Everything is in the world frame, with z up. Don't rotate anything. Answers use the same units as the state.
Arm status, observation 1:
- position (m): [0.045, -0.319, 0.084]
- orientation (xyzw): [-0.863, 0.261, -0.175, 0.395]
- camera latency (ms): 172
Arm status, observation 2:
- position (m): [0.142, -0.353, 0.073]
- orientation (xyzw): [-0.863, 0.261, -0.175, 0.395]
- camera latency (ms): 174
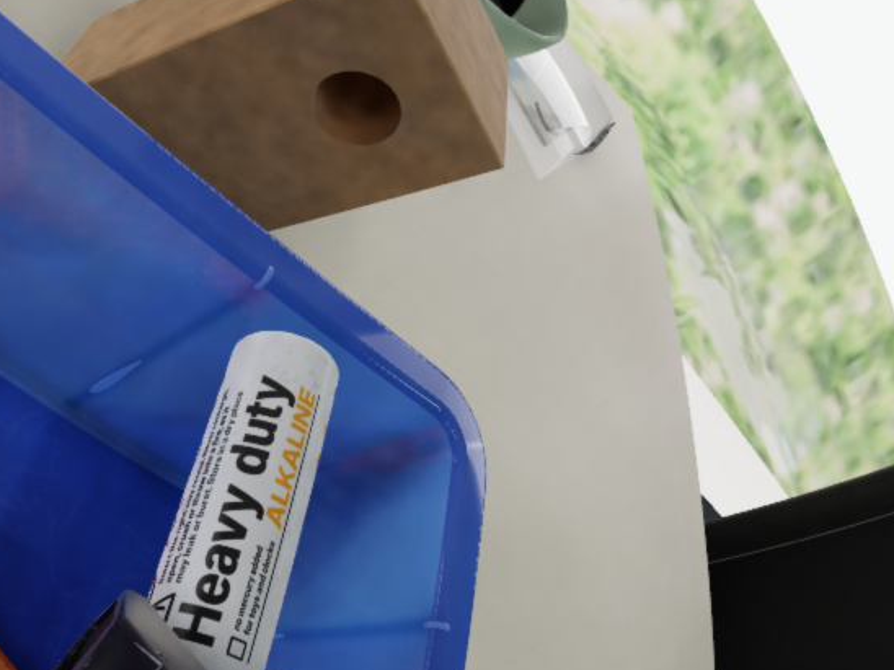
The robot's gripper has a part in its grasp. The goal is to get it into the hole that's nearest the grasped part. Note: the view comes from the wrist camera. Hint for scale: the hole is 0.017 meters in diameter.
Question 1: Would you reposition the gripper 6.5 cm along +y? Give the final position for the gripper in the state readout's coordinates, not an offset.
[0.142, -0.288, 0.073]

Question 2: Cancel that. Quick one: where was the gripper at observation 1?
[0.045, -0.319, 0.084]

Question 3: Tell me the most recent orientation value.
[-0.863, 0.261, -0.175, 0.395]
